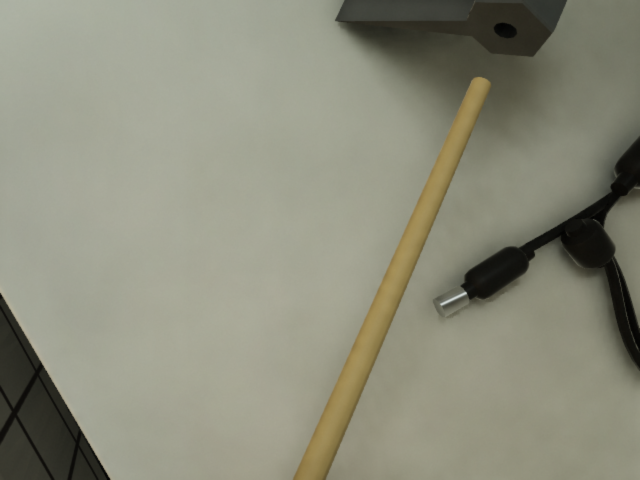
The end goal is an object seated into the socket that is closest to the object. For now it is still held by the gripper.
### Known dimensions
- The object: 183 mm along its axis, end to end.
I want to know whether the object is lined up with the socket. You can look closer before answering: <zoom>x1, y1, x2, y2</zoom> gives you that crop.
<zoom>330, 0, 640, 310</zoom>
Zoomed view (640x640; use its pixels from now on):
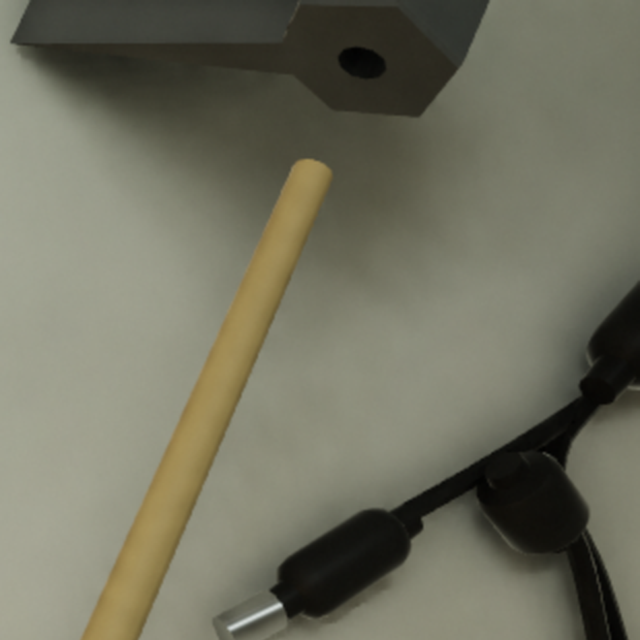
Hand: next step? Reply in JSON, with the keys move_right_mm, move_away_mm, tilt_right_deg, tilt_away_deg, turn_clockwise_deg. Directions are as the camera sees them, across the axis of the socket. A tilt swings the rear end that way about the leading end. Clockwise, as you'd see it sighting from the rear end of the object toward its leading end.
{"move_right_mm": 0.1, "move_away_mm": 3.9, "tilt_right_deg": 0, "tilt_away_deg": 5, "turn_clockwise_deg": 0}
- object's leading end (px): (312, 172)
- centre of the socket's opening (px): (361, 63)
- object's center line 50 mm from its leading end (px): (128, 596)
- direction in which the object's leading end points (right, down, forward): [0.42, -0.88, 0.20]
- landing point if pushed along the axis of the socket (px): (370, 41)
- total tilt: 5.2°
